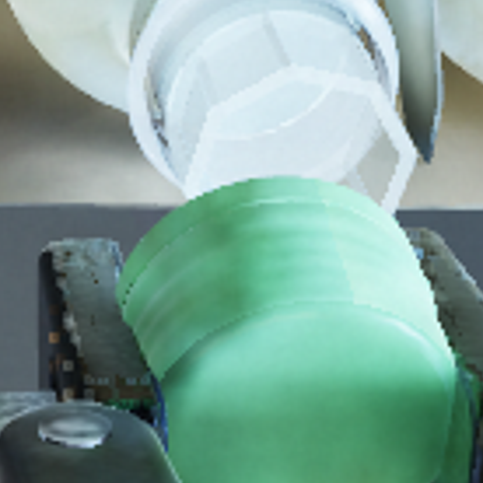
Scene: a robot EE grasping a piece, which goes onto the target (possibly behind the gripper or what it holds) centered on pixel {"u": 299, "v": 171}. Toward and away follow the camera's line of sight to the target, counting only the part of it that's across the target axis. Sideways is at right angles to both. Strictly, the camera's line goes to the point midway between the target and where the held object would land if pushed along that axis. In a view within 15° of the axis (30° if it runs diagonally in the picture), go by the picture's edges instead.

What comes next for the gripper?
Tilt the piece's back end 2 deg to the right and 6 deg toward the viewer, pivoting on its leading end. Shift the piece 6.9 mm to the right and 3.9 mm toward the viewer. Then guide it straight on.
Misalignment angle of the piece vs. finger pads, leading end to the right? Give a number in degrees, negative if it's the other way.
0
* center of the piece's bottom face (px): (264, 304)
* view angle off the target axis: 28 deg
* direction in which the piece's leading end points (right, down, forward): [-0.01, -0.58, 0.81]
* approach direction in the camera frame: [0.00, -0.49, 0.87]
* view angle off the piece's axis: 37 deg
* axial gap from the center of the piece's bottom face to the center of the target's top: 12.9 mm
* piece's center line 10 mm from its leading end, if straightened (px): (285, 365)
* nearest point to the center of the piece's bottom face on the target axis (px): (328, 237)
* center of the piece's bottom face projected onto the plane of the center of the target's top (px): (239, 234)
